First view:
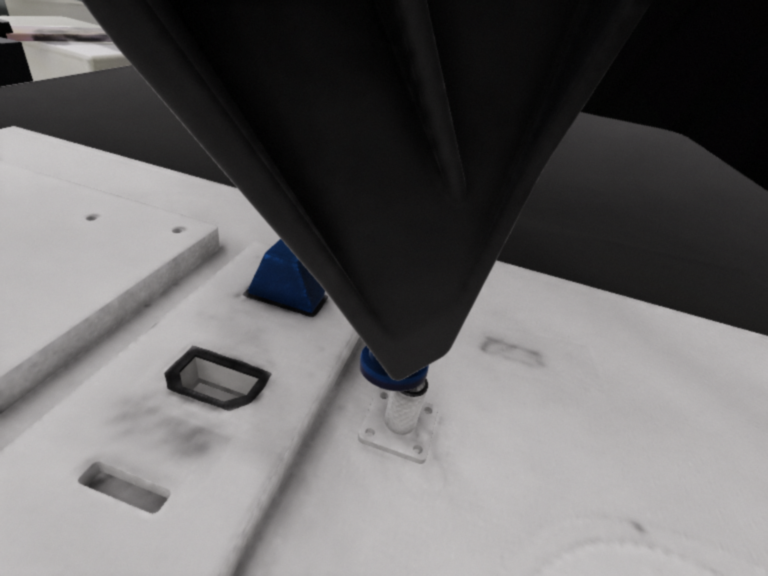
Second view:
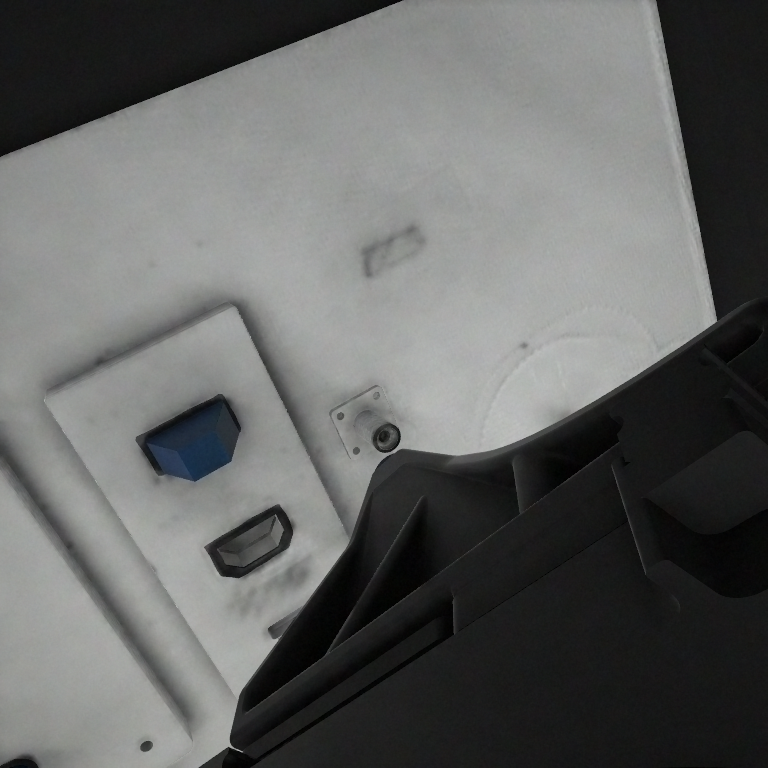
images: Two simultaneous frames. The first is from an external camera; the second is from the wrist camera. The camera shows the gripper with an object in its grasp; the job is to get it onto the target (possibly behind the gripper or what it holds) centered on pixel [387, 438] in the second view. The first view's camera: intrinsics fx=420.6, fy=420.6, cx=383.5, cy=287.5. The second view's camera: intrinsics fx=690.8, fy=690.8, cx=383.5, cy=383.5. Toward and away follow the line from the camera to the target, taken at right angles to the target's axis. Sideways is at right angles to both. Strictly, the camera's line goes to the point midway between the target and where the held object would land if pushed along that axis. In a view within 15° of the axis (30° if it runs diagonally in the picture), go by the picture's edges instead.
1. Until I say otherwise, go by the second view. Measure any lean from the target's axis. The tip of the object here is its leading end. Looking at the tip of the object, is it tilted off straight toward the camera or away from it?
Away

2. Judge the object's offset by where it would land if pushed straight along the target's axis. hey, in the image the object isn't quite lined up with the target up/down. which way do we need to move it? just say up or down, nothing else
up
